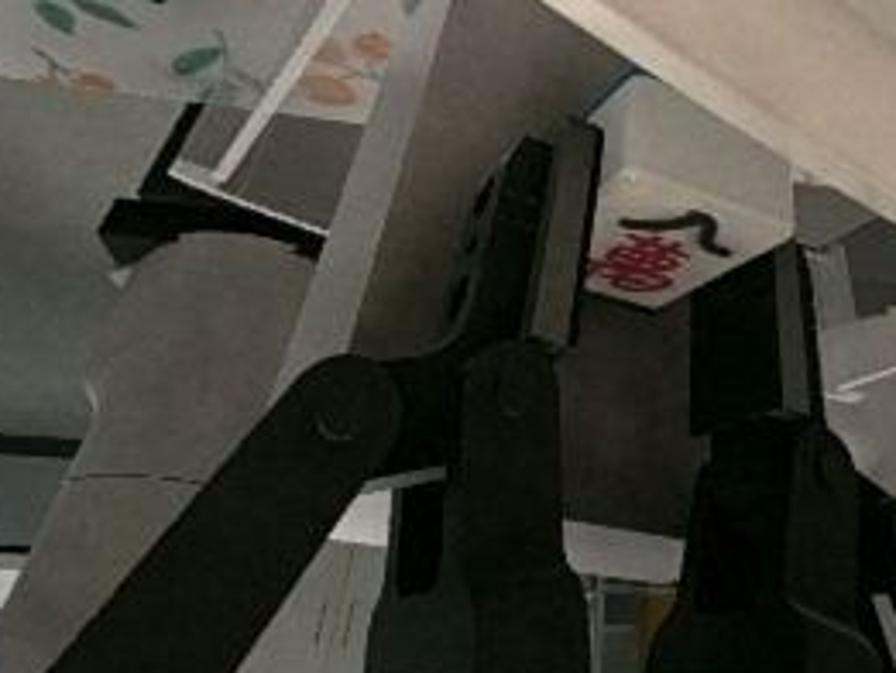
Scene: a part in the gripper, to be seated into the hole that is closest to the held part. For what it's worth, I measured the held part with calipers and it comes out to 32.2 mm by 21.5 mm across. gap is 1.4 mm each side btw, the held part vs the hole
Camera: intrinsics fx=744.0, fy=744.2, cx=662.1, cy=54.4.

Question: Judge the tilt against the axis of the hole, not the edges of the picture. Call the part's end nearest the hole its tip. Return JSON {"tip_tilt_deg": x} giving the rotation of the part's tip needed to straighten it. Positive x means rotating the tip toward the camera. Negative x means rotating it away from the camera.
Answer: {"tip_tilt_deg": 7}
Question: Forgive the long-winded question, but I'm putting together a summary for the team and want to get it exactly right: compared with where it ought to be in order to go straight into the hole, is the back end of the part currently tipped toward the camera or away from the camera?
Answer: Toward
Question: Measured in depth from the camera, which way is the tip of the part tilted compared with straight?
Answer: Away from the camera
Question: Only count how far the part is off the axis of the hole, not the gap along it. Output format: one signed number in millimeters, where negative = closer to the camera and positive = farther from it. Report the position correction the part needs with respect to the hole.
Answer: 1.5
